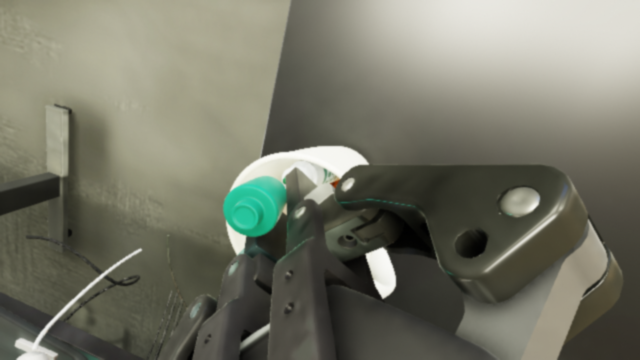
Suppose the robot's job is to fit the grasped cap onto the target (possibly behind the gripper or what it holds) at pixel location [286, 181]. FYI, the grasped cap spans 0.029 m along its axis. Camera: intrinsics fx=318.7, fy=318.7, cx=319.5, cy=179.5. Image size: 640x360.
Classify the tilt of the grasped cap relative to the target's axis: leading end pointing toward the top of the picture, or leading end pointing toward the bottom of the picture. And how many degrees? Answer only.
down, 3°

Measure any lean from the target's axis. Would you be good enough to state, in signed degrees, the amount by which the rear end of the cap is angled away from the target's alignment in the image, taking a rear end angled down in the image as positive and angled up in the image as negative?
-3°

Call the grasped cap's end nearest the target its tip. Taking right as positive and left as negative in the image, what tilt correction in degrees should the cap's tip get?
7°

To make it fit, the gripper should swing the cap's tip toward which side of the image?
Right

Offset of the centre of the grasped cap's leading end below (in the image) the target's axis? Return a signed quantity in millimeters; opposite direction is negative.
0.4

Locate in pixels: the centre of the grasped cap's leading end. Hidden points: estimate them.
[267, 194]

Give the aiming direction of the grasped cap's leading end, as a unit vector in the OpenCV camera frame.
[0.13, -0.19, 0.97]

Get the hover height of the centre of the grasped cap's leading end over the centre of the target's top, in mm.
19.7 mm

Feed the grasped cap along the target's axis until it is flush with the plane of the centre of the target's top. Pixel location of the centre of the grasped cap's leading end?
[285, 182]
